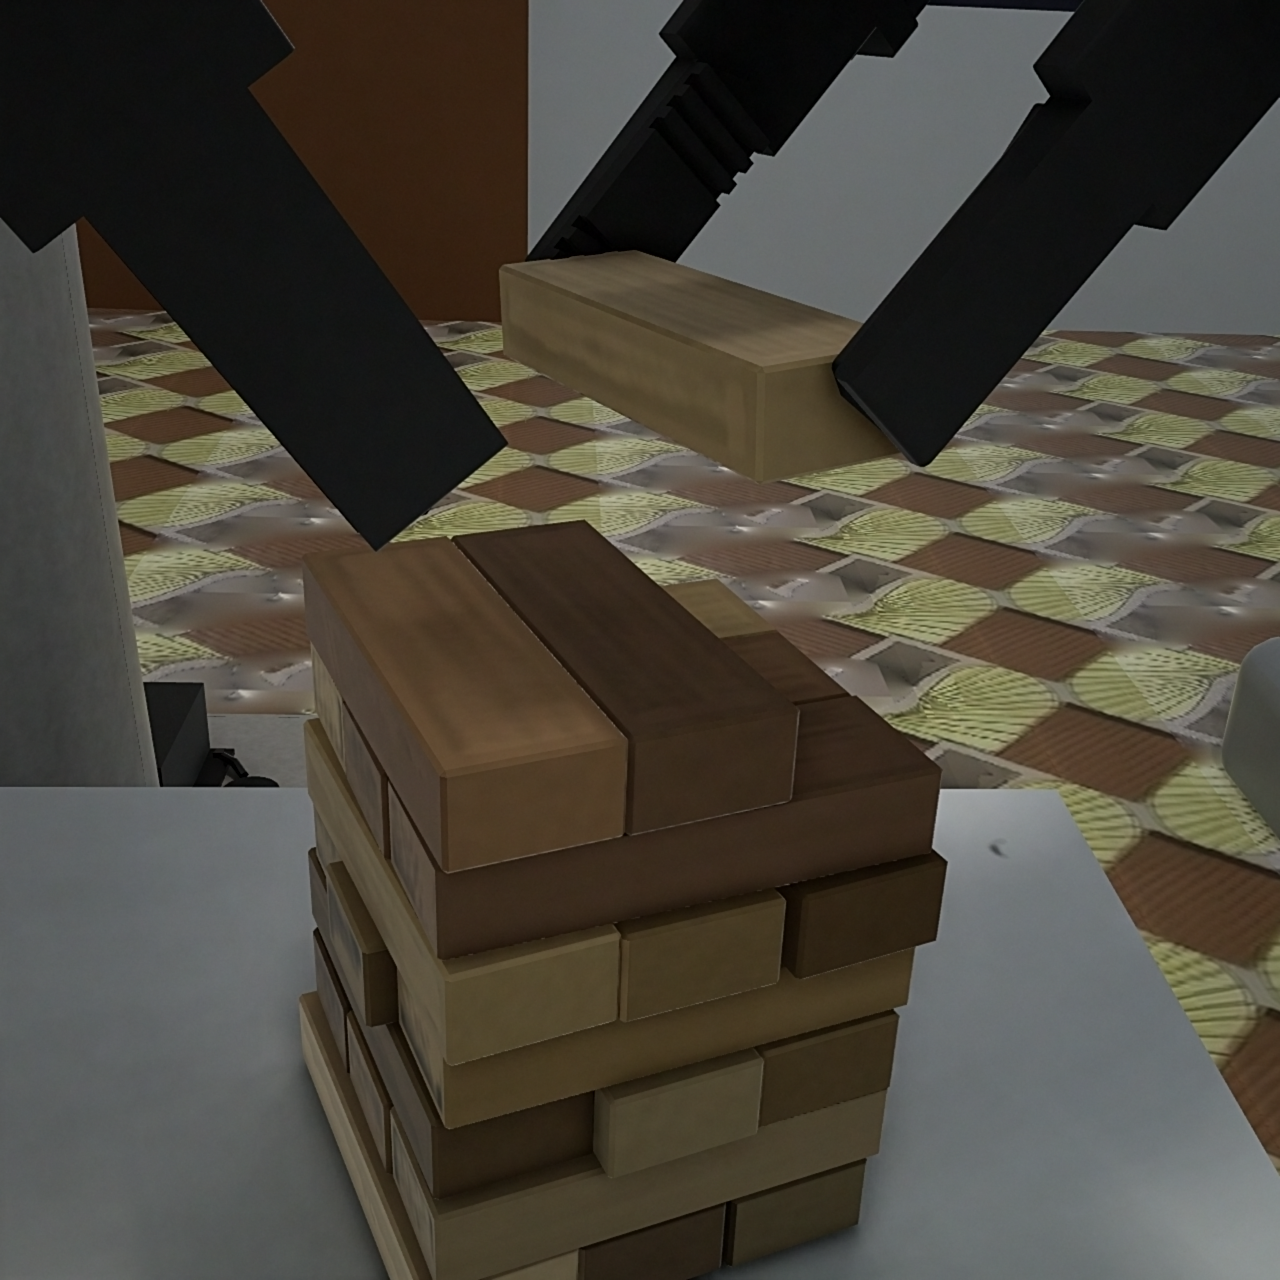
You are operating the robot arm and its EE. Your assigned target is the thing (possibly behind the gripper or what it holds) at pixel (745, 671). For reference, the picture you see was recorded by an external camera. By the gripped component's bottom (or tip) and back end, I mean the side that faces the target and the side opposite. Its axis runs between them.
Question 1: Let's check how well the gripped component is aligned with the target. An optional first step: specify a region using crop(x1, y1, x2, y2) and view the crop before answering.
crop(240, 180, 1010, 950)
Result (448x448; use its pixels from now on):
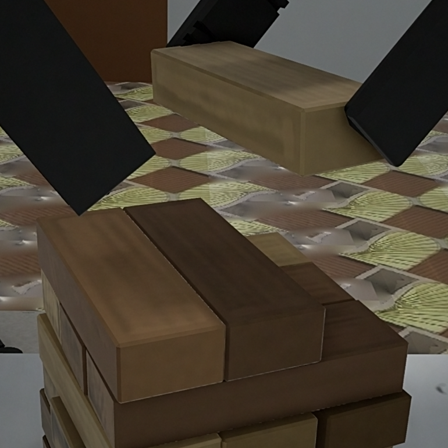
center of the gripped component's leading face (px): (260, 128)
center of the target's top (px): (293, 286)
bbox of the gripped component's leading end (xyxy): [152, 91, 394, 178]
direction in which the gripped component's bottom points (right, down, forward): [0.01, 0.91, 0.42]
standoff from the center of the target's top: 40 mm
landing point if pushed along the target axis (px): (252, 288)
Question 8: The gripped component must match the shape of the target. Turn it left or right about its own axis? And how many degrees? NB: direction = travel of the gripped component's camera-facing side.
left, 6°
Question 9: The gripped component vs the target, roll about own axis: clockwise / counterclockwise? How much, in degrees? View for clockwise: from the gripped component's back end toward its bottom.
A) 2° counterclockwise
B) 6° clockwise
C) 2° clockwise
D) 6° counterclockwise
D
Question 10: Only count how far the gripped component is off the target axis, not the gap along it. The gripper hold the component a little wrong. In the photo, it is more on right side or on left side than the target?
Left side
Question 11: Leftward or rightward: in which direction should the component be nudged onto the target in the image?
Rightward
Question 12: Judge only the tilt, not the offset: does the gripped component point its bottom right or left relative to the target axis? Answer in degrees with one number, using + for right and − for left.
3
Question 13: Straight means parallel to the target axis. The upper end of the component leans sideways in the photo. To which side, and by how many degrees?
Left, 3°
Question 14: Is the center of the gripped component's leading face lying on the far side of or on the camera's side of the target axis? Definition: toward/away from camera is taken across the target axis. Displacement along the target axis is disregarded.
camera's side
